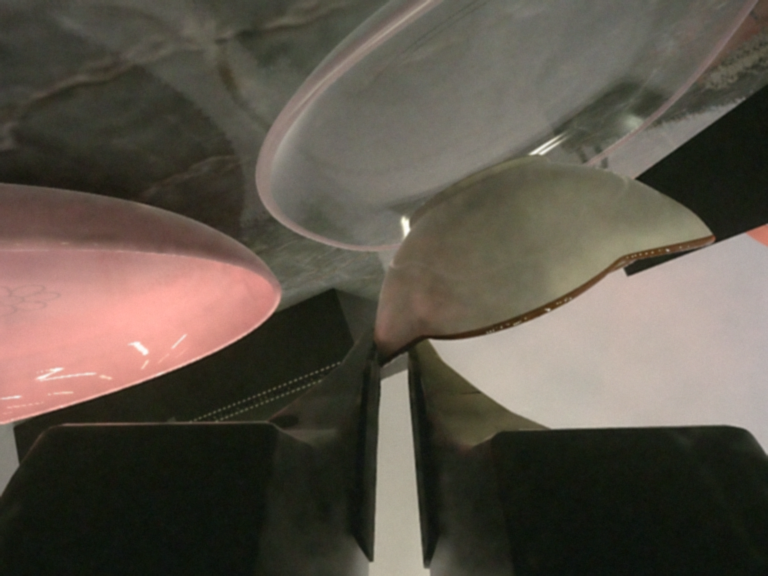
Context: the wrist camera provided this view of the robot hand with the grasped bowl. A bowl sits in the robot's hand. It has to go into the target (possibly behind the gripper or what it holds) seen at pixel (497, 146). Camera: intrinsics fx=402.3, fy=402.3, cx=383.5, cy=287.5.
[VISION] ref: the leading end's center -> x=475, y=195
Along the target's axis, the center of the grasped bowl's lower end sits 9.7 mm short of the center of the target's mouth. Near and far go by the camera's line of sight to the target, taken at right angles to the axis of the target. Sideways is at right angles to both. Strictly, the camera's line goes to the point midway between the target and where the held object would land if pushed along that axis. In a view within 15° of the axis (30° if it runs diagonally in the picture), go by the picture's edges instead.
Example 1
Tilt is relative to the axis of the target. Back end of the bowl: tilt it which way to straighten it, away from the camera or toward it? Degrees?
Toward the camera, 4°

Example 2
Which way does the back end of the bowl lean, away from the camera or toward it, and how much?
Away from the camera, 4 degrees.

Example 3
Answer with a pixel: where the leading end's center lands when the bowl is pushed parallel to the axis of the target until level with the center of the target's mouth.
x=464, y=171

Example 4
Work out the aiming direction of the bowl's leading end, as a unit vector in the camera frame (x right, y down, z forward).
[-0.37, -0.92, 0.13]

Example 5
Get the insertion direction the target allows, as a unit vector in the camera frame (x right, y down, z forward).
[-0.35, -0.92, 0.20]

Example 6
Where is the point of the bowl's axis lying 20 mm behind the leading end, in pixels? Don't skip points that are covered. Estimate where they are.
x=499, y=248

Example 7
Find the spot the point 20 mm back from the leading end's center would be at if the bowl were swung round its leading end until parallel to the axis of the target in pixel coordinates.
x=499, y=247

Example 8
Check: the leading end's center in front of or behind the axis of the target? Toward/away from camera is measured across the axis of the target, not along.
behind

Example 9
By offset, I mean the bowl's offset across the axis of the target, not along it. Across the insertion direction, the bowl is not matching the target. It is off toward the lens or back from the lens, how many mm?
Back from the lens, 5 mm.
